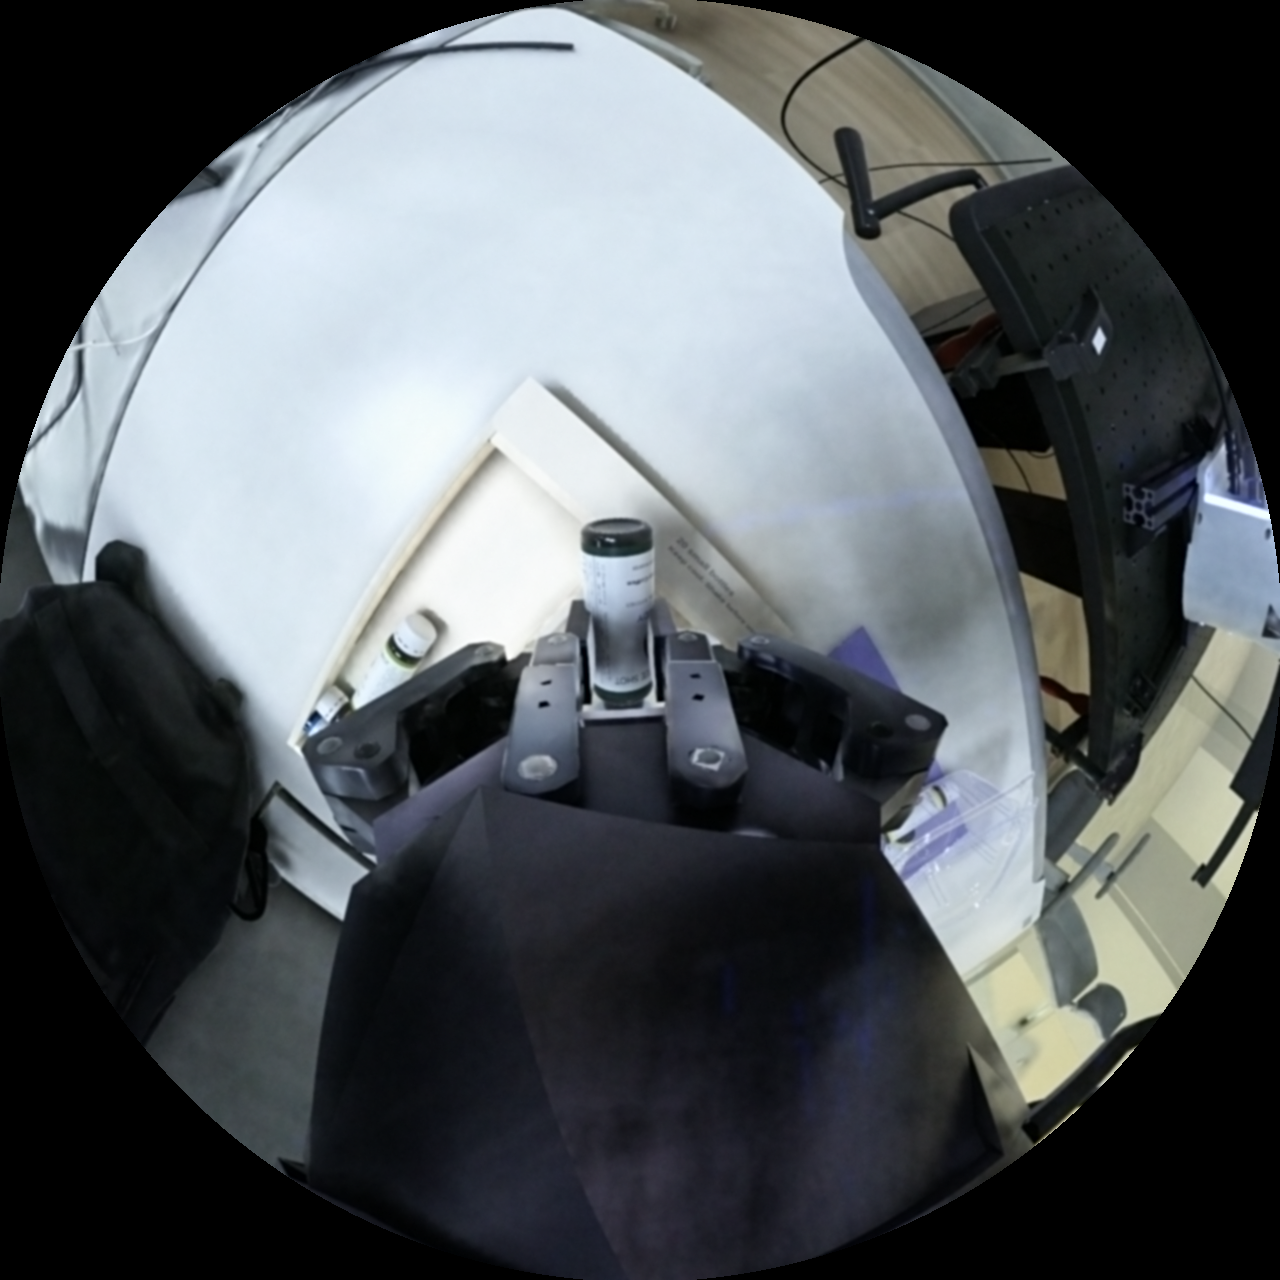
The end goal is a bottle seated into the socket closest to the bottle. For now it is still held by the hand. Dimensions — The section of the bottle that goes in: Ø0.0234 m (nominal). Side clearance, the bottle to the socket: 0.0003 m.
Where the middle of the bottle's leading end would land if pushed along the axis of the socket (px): (624, 712)
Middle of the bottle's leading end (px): (623, 702)
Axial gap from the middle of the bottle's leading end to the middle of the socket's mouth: 4.6 mm
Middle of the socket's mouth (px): (623, 710)
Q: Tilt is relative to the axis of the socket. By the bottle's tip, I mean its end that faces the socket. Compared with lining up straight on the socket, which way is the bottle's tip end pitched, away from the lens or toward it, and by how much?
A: Away from the lens, 7°
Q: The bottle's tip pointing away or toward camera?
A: away
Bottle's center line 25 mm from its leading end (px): (621, 647)
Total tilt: 7°
